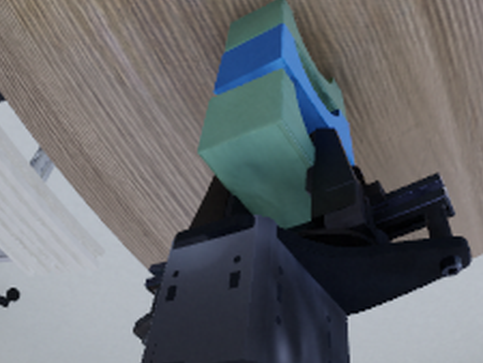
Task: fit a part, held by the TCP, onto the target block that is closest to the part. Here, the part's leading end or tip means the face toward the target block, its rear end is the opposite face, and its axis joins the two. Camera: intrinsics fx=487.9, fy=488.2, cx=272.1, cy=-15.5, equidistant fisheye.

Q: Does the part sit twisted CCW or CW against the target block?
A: It sits twisted 2° CW.

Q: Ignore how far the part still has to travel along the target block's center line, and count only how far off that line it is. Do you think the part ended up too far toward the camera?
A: No
